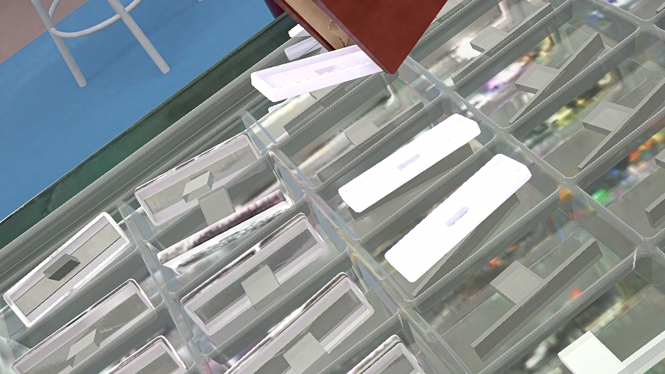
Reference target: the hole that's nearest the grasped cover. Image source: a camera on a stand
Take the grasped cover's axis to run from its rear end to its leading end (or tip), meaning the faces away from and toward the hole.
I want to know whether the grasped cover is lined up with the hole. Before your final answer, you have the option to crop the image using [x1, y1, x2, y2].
[210, 0, 550, 340]
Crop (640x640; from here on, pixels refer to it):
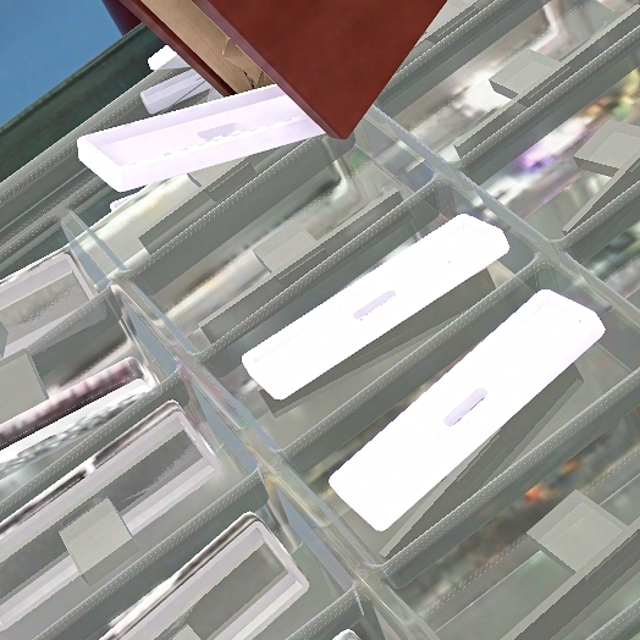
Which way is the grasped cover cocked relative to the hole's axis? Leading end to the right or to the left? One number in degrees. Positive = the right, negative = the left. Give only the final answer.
-24
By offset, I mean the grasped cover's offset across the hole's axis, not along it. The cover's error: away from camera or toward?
Toward the camera.
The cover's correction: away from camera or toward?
Away from the camera.
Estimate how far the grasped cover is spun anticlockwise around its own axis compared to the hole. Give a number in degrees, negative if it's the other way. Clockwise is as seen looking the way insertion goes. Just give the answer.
4
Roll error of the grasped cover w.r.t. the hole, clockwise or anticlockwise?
Anticlockwise
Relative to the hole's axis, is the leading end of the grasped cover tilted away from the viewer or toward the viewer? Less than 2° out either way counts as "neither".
Toward
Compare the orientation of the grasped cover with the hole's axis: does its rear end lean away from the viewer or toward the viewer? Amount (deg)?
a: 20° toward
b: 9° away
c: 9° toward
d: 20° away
b
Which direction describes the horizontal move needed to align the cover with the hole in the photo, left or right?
Right
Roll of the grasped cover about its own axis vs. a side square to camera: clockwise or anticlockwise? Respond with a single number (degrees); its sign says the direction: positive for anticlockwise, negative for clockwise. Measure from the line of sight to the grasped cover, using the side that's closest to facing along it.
28
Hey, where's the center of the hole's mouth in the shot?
x=278, y=227
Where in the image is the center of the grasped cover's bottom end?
x=221, y=141
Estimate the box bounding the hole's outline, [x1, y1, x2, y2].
[128, 109, 436, 355]
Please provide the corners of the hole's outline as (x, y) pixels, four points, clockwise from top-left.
x=128, y=278, x=355, y=109, x=436, y=173, x=193, y=355
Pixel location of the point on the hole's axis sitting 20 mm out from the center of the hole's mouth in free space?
x=220, y=125
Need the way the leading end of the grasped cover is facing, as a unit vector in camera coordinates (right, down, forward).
[0.04, 0.84, 0.54]
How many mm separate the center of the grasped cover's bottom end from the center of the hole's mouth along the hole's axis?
19 mm
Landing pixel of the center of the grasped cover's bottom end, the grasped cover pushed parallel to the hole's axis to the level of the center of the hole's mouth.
x=275, y=238
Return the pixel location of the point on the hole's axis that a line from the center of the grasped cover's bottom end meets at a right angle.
x=224, y=131
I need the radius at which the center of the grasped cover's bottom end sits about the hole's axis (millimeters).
2 mm
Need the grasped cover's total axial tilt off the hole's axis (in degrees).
26°
